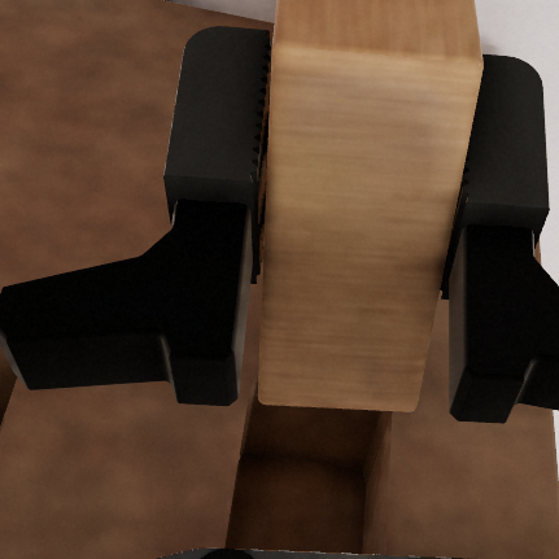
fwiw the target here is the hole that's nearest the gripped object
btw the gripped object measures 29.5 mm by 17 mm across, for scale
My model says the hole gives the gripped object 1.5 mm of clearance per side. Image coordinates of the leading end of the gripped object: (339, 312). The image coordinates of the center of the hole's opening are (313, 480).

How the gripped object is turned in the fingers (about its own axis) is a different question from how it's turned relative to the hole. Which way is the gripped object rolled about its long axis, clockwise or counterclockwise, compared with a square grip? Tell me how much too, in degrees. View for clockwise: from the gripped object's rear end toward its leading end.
counterclockwise, 1 deg
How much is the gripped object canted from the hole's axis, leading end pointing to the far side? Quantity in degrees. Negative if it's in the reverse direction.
-1
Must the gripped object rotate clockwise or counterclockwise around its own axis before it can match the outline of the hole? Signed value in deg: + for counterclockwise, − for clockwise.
-3
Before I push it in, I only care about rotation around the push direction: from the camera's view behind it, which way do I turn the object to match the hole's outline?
Clockwise
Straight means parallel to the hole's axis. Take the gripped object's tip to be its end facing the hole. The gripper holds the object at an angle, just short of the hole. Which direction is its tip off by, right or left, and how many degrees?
Right, 6 degrees
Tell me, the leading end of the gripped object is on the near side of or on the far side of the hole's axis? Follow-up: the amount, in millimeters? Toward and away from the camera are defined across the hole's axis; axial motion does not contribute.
far side, 4.8 mm
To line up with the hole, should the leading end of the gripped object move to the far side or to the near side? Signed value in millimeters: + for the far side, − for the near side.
-4.8
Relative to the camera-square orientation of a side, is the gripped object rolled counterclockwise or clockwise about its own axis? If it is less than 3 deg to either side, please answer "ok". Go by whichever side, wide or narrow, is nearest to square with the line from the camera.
counterclockwise
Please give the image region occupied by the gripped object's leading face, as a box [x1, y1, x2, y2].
[257, 223, 416, 415]
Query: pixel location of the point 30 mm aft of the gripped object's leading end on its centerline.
(363, 99)
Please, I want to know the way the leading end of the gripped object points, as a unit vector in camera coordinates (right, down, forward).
[-0.14, 0.71, 0.69]
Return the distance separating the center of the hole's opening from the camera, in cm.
14.8 cm
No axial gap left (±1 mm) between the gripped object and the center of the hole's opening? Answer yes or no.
no
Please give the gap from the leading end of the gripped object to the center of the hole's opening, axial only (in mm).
27.3 mm
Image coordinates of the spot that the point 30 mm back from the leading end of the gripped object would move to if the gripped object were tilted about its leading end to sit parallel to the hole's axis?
(392, 110)
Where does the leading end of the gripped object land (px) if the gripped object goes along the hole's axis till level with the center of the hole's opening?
(304, 446)
